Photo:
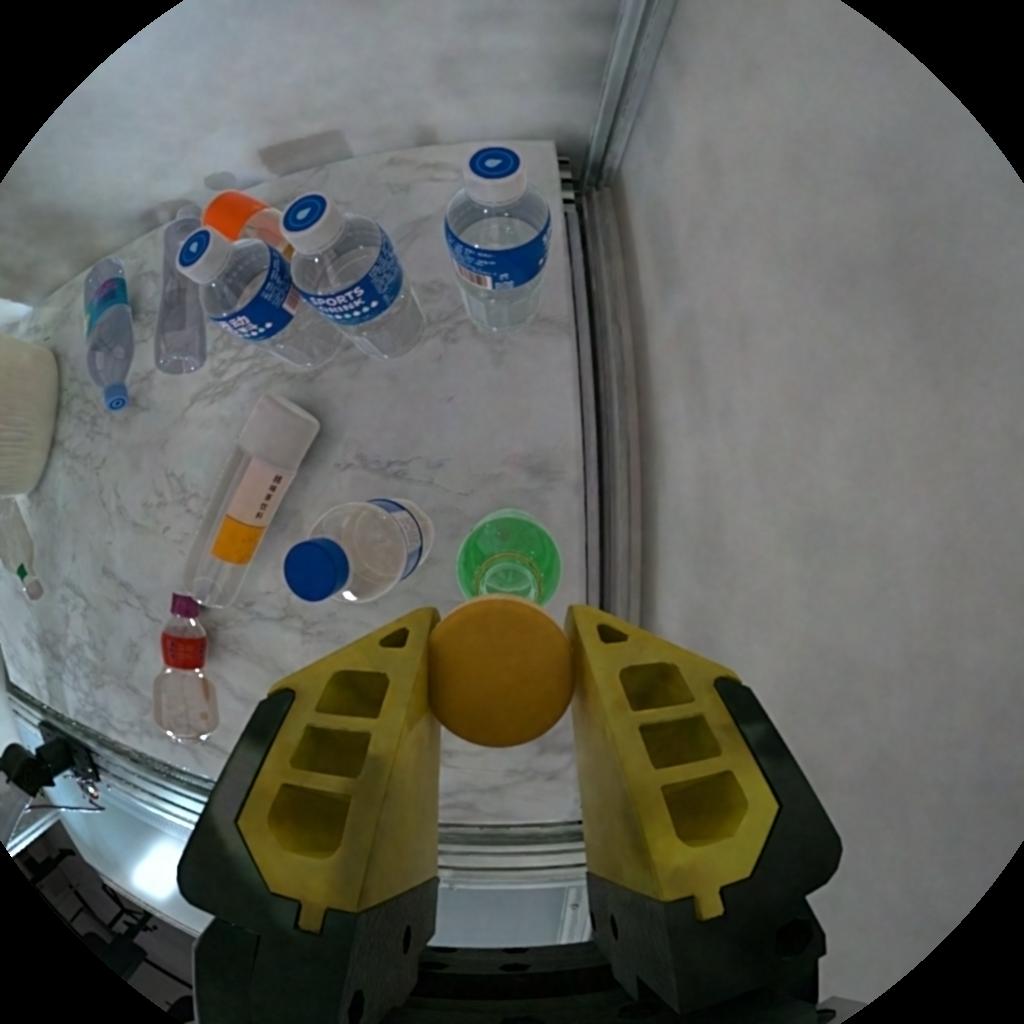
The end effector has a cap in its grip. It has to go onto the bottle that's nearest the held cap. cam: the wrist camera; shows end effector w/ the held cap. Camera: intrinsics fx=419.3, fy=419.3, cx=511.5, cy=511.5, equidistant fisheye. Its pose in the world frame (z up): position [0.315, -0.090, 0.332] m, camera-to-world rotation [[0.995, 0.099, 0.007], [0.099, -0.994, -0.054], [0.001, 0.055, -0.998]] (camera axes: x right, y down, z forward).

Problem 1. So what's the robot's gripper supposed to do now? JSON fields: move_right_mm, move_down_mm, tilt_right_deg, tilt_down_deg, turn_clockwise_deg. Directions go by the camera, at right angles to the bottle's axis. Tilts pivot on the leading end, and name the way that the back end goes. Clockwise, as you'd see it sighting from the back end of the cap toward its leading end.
{"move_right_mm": 1.3, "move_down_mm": 7.4, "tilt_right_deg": -1, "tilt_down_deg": 11, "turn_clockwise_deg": 0}
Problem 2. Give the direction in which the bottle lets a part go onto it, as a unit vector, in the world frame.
[0.00, 0.00, -1.00]
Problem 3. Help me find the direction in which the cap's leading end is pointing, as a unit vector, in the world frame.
[0.01, -0.19, -0.98]
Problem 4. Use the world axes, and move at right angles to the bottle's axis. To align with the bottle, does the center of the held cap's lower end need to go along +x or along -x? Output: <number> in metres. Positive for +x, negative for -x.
0.0020
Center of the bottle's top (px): (508, 593)
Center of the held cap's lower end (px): (499, 663)
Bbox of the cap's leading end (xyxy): [428, 593, 569, 728]
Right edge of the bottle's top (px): (538, 593)
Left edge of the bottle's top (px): (478, 593)
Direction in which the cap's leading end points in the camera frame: [-0.01, 0.14, 0.99]
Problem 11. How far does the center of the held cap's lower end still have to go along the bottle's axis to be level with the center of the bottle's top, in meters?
Can't tell exactly from nearly end-on: probably 0.0790 to 0.0980 m. A side view would settle it.
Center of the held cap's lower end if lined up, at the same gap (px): (505, 693)
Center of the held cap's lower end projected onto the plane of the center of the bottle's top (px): (505, 576)
